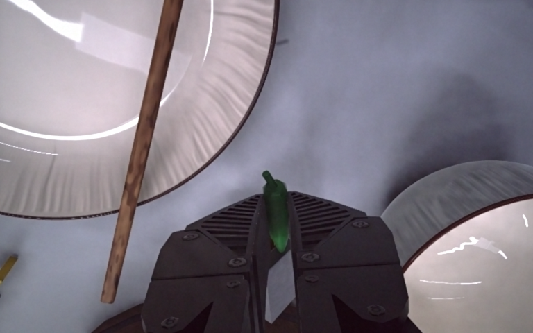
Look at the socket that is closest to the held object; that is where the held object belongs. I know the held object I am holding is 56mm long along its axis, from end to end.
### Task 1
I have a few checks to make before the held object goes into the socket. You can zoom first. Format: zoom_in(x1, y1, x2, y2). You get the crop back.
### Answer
zoom_in(220, 170, 330, 280)
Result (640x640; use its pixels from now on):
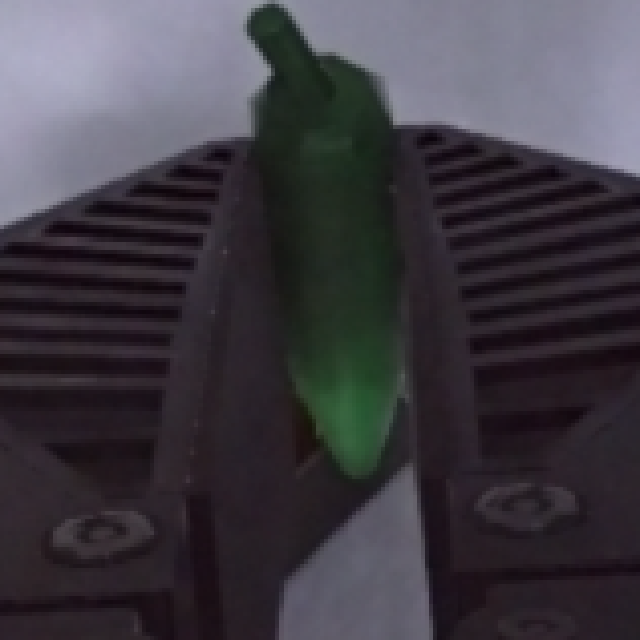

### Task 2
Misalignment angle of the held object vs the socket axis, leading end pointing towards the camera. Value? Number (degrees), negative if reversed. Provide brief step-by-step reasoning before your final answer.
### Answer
If it were straight, the held object would be seen about 46° from end-on
It's seen about 32° from end-on
Its rear end leans 46 - 32 = 14° towards the camera, so its leading end points away from the camera
=> -14

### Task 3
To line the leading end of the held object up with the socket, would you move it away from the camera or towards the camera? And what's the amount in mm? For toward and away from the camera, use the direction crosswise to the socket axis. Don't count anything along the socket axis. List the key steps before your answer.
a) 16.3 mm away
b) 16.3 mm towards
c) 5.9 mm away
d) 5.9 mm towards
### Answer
Leading end at x=359, y=464, socket at x=248, y=434
Gap along the axis ≈ 0.8 mm
Pushed straight in, it lands at x=359, y=471
Its miss has a component of 46.8 px towards the camera
Scale that way ≈ 7.96 px/mm
Offset = 46.8 / 7.96 = 5.9 mm
=> c

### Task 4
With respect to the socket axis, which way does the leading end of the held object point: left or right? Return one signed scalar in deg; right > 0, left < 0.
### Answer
2

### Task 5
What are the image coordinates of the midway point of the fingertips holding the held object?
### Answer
x=339, y=305

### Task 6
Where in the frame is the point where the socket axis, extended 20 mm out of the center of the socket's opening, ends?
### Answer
x=228, y=257

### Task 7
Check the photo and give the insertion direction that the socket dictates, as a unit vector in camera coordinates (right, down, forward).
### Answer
[0.08, 0.86, 0.50]
